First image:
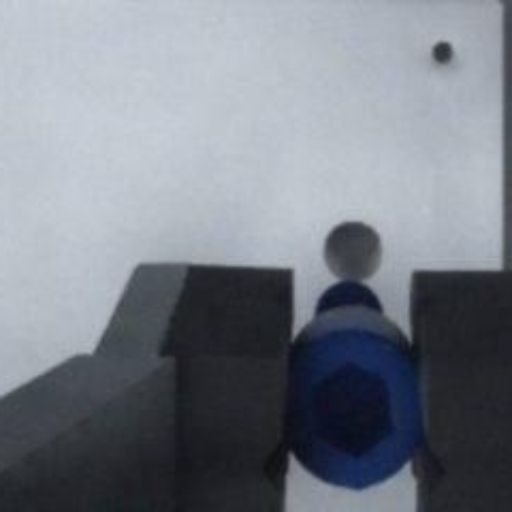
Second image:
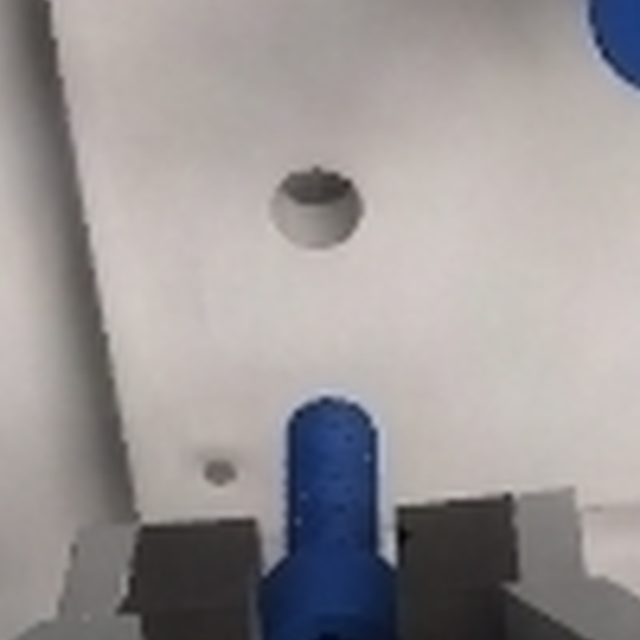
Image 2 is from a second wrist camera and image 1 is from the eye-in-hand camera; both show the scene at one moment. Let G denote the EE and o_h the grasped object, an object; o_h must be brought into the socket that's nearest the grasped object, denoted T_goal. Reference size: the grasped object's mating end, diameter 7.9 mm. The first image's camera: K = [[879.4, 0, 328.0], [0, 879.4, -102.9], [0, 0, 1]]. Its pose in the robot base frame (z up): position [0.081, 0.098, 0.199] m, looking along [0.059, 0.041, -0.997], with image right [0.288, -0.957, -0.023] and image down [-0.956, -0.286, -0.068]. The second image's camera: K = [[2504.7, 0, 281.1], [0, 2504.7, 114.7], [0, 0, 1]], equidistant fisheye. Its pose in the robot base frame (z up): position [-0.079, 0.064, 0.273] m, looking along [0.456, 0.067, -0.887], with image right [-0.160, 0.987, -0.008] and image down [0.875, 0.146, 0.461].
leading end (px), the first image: x=348, y=316
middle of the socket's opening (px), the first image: x=353, y=251
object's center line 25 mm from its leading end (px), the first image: x=352, y=396
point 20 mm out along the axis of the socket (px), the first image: x=354, y=303
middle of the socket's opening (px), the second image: x=316, y=210
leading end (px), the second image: x=330, y=431
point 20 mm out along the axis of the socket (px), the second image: x=316, y=320
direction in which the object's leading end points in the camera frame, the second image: [0.00, -0.57, 0.82]
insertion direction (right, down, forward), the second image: [0.01, -0.46, 0.89]
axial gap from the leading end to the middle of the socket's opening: 33 mm
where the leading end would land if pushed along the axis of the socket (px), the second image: x=327, y=240
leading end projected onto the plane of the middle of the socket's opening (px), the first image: x=348, y=228
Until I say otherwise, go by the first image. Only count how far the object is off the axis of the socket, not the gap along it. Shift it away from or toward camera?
Away
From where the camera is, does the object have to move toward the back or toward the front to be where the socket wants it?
back
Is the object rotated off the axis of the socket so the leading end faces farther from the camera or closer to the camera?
farther
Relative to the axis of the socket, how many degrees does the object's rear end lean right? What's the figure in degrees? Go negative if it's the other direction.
1
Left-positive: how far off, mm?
1 mm
